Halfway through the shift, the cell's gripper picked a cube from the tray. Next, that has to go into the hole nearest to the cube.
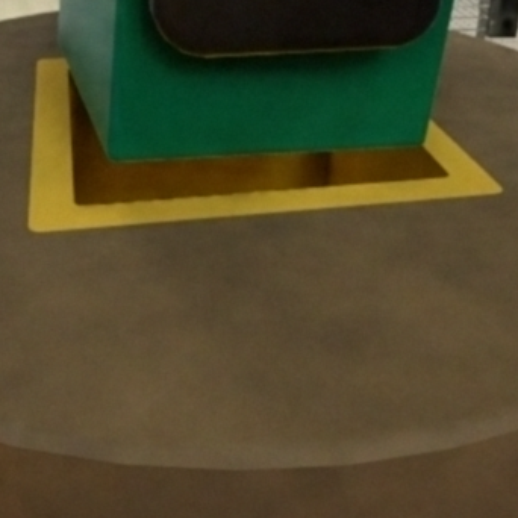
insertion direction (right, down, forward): [-0.04, 0.93, 0.36]
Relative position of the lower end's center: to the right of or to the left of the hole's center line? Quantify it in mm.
left, 1 mm
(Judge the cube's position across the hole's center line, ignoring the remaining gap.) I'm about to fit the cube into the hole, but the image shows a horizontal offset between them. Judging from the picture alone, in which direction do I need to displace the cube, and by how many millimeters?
Right, 1 mm.
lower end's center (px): (226, 92)
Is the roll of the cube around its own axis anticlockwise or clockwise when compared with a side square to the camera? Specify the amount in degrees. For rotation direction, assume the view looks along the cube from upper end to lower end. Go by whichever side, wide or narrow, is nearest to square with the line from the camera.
anticlockwise, 21 deg
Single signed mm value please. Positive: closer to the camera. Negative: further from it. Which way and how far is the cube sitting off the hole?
-2
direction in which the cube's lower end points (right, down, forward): [-0.12, 0.93, 0.34]
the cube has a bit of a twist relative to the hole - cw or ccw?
ccw
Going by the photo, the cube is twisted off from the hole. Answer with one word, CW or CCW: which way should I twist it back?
CW
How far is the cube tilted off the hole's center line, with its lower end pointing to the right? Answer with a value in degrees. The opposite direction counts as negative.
-5
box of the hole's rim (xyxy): [67, 56, 452, 206]
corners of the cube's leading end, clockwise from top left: (56, 45), (301, 45), (427, 148), (108, 165)
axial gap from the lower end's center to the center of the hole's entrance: 2 mm
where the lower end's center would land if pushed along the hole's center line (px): (225, 108)
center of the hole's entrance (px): (234, 115)
